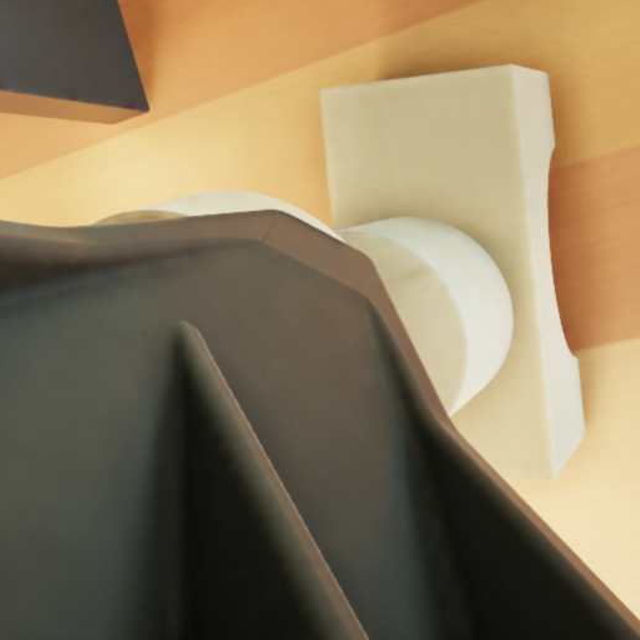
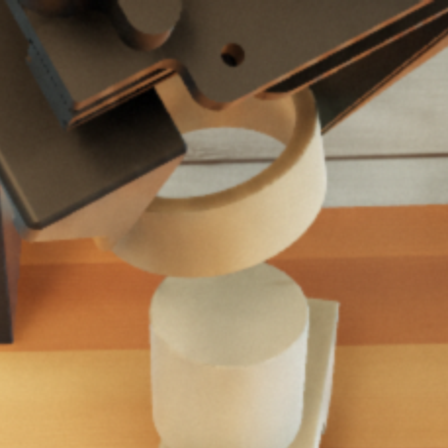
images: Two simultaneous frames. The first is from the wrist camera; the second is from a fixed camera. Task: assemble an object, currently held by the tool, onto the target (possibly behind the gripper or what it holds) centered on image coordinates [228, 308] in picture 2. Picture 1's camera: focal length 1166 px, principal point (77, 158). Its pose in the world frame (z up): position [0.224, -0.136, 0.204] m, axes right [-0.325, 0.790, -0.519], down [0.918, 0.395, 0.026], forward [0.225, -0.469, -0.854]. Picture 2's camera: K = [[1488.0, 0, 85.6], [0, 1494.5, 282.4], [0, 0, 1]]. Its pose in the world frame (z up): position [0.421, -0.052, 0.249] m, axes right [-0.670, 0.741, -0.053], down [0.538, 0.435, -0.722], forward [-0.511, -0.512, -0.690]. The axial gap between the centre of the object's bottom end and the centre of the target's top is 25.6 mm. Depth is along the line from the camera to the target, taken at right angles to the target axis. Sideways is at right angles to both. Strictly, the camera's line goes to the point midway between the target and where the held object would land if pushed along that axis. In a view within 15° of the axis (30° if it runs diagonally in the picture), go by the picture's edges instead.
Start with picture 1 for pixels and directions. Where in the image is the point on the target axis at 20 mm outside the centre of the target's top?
(297, 370)
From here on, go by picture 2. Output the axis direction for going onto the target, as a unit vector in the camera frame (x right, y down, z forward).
[0.05, 0.72, 0.69]
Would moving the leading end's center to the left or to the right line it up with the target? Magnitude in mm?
Right, 3.8 mm
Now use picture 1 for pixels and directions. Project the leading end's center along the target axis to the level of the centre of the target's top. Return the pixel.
(321, 332)
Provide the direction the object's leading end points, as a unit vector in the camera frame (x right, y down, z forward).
[0.63, -0.11, 0.77]
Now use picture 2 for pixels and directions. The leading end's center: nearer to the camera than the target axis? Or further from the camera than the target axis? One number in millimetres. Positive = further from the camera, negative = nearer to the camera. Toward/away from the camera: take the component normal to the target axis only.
2.1
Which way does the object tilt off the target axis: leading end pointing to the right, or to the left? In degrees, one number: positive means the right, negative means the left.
9
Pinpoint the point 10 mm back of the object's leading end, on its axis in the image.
(199, 149)
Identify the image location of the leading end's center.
(208, 192)
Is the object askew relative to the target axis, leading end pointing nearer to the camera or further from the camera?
Further
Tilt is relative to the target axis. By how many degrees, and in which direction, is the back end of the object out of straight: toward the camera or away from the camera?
3°, toward the camera
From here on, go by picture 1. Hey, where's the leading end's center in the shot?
(242, 367)
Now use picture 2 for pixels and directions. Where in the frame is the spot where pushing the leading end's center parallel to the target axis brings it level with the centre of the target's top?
(207, 300)
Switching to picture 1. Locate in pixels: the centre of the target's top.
(352, 342)
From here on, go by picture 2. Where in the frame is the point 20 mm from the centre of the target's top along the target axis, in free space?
(230, 225)
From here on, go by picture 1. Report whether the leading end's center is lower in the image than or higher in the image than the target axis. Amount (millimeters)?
Higher, 2.9 mm
